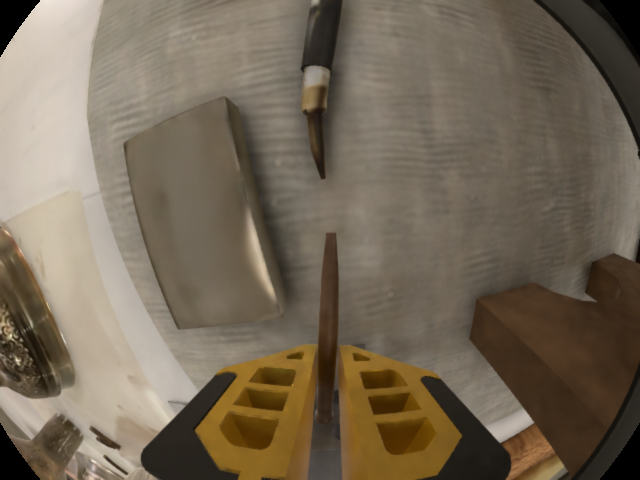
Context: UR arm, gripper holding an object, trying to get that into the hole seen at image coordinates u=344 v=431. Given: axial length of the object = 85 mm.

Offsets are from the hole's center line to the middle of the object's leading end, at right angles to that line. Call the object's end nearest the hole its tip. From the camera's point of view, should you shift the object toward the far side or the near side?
The near side
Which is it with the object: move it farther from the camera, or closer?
Move it closer to the camera, 4.2 mm.
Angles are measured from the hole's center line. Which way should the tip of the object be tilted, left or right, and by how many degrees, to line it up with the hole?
Right, 4 degrees
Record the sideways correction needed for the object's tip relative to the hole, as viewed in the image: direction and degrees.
Right, 4°
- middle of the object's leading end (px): (324, 418)
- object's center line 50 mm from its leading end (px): (327, 334)
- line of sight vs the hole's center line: 32°
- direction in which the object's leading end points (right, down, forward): [-0.01, 0.96, 0.26]
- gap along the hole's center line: 5.8 mm
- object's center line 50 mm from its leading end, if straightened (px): (318, 333)
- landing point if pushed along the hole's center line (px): (324, 424)
